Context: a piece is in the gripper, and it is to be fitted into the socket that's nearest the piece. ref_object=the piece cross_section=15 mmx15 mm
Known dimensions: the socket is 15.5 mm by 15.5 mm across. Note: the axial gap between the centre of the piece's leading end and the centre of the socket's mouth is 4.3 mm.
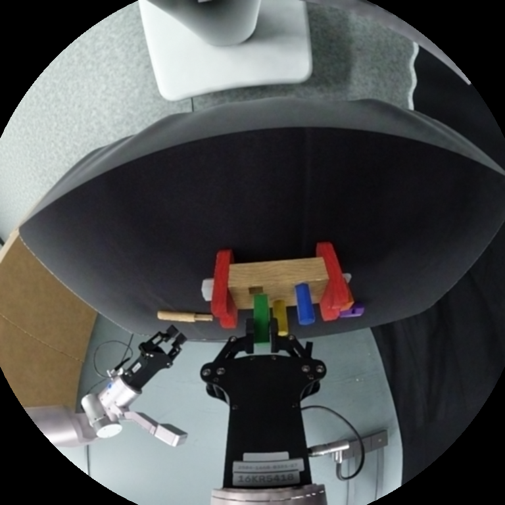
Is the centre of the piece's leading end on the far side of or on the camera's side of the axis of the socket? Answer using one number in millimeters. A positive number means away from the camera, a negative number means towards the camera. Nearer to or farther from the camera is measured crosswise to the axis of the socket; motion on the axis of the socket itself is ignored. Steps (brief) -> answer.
Leading end at (261, 297), socket at (256, 290)
Gap along the axis ≈ 4.3 mm
Pushed straight in, it lands at (261, 293)
Its miss has a component of 3.0 px away from the camera
Scale that way ≈ 0.44 px/mm
Offset = 3.0 / 0.44 = 6.8 mm
Answer: 6.8
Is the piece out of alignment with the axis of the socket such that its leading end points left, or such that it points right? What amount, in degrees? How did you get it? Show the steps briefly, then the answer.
Leading end at (261, 297)
50 mm back along its center line: (262, 341)
If it were straight, that would be at (262, 340)
The difference has a component of 0.1 px right
At about 1.02 px/mm, that's 0.1 / 1.02 = 0.1 mm
Its rear end leans asin(0.1 / 50) = 0° that way
Answer: 0°
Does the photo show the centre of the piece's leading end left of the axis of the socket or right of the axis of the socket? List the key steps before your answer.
Leading end at (261, 297), socket at (256, 290)
Gap along the axis ≈ 4.3 mm
Pushed straight in, it lands at (261, 293)
Its miss has a component of 5.1 px right
Scale that way ≈ 0.91 px/mm
Offset = 5.1 / 0.91 = 5.6 mm
Answer: right
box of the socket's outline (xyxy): [248, 286, 263, 294]
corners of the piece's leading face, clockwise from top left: (253, 294), (267, 293), (268, 299), (255, 300)
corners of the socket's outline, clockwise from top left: (248, 287), (262, 286), (263, 293), (249, 294)
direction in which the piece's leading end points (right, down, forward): [-0.01, -0.76, 0.65]
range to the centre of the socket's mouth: 20.9 cm
